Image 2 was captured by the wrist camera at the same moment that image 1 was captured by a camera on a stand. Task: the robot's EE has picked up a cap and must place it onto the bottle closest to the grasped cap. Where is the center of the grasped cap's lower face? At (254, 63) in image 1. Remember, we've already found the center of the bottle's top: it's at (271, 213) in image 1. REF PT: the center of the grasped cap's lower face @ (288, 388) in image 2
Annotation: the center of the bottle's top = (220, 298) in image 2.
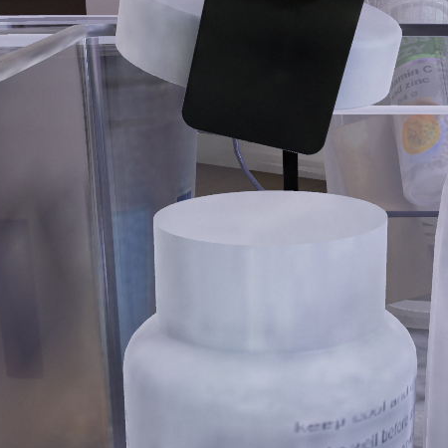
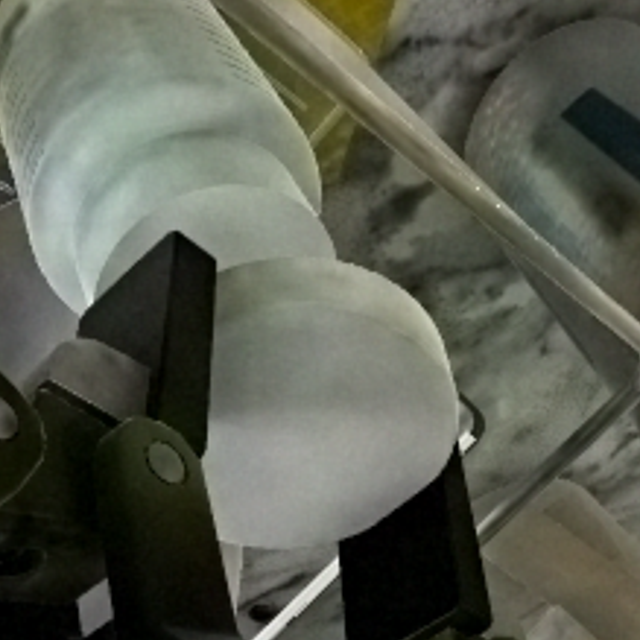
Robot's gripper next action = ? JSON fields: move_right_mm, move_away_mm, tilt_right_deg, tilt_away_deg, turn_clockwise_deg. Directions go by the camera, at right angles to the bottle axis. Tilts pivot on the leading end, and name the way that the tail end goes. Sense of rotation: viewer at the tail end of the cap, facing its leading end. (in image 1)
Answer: {"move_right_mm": 2.2, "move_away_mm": -1.5, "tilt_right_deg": -11, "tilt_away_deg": 10, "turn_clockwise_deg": 0}
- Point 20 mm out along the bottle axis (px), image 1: (268, 99)
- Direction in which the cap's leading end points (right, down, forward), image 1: [-0.19, 0.89, 0.41]
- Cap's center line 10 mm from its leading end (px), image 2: (294, 436)
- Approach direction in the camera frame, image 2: [-0.38, -0.61, 0.69]
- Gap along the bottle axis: 25.9 mm
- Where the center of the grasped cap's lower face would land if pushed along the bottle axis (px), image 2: (236, 292)
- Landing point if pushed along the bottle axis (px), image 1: (258, 212)
